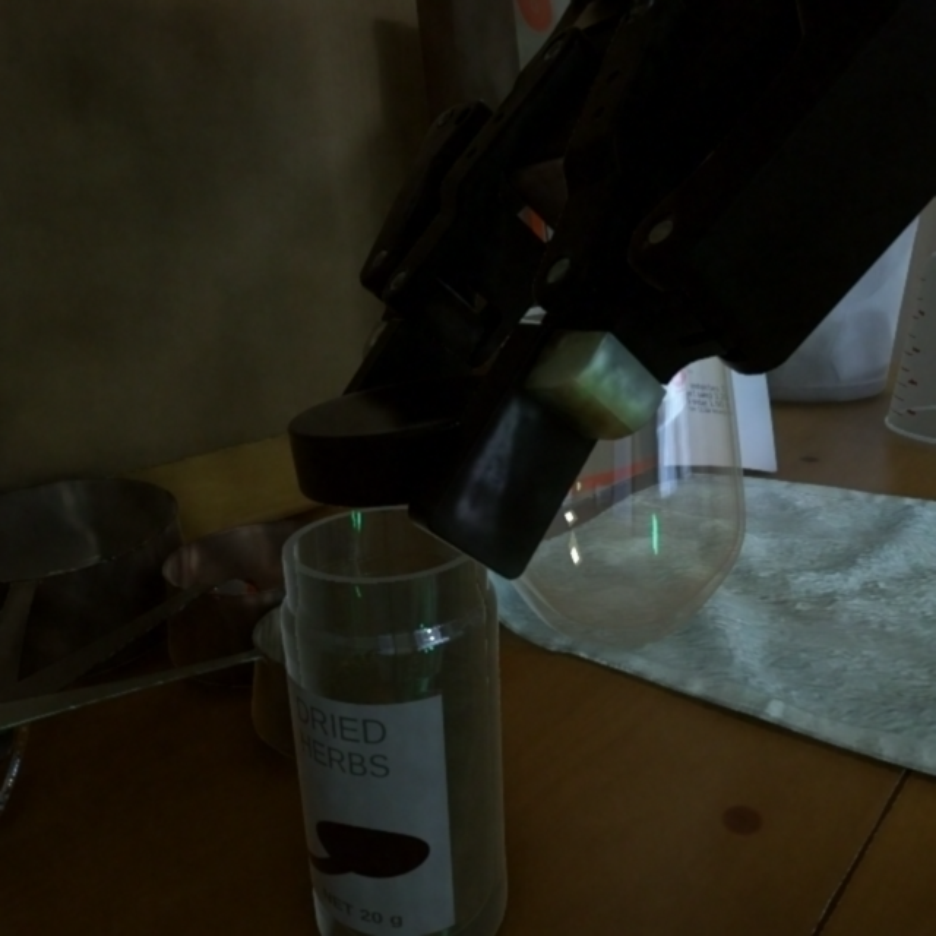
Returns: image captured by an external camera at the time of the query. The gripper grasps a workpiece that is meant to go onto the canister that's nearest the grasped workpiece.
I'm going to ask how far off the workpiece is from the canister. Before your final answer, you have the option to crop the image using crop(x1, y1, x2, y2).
crop(160, 260, 670, 770)
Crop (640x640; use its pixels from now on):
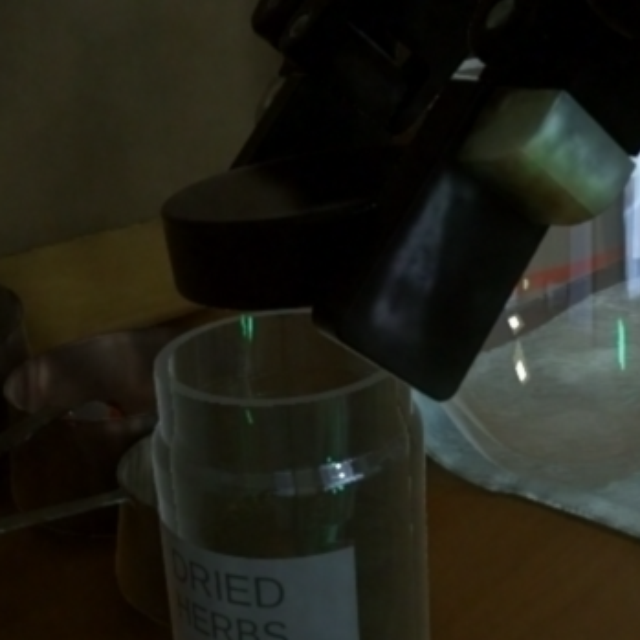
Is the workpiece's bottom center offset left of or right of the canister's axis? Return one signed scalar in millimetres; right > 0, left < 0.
6.9
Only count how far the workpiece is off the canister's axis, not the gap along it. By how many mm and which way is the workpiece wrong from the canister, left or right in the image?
6.9 mm right
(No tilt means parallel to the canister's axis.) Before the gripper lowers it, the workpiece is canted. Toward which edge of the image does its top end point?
Left
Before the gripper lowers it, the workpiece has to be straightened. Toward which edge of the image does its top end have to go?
Right
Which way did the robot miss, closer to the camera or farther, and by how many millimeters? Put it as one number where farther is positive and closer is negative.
+1.5 mm
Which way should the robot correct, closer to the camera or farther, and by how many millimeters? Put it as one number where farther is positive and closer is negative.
-1.5 mm
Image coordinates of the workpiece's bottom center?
(323, 256)
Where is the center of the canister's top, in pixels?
(283, 351)
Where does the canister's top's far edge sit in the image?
(283, 309)
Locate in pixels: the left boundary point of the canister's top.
(153, 361)
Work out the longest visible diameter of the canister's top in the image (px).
259 px
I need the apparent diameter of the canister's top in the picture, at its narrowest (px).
95 px
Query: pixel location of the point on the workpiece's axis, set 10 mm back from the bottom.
(311, 192)
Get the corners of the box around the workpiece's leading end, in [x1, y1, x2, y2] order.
[175, 213, 469, 311]
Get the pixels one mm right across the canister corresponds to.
6.6
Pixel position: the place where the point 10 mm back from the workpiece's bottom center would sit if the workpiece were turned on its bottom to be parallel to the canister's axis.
(319, 191)
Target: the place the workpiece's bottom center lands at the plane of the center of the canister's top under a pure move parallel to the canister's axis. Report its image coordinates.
(328, 344)
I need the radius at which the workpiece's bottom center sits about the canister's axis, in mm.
7.1 mm
